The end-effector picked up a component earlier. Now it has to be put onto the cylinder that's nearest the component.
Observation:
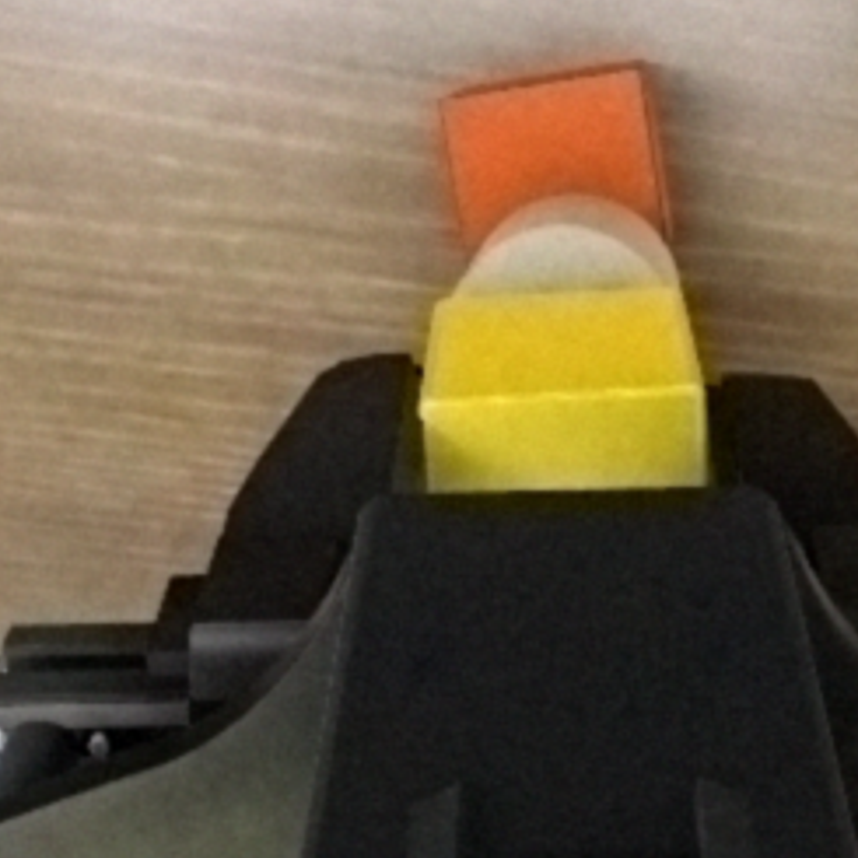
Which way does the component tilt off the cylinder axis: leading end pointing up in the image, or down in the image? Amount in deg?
Up, 10°
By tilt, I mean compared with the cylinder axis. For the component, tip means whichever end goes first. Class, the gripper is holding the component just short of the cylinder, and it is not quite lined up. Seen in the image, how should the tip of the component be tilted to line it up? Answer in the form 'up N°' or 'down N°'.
down 10°
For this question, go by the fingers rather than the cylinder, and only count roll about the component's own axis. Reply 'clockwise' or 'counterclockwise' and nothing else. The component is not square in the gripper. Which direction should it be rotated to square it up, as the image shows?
clockwise
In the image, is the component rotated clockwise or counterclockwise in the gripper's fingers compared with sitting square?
counterclockwise
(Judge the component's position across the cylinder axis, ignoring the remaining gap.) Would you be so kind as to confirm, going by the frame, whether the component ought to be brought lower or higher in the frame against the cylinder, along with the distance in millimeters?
Higher, 6 mm
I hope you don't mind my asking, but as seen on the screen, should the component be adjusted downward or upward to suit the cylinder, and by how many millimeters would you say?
Upward, 6 mm
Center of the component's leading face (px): (564, 402)
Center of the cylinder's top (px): (561, 344)
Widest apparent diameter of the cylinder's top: 242 px
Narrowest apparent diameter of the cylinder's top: 233 px
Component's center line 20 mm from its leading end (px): (566, 479)
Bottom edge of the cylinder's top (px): (561, 461)
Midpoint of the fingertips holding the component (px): (565, 430)
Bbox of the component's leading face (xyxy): [433, 283, 687, 514]
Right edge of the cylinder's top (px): (683, 346)
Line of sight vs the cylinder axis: 13°
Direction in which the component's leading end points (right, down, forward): [-0.01, -0.35, 0.94]
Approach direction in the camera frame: [0.07, -0.19, 0.98]
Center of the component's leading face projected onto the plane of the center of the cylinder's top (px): (566, 394)
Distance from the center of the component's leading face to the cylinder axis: 6 mm
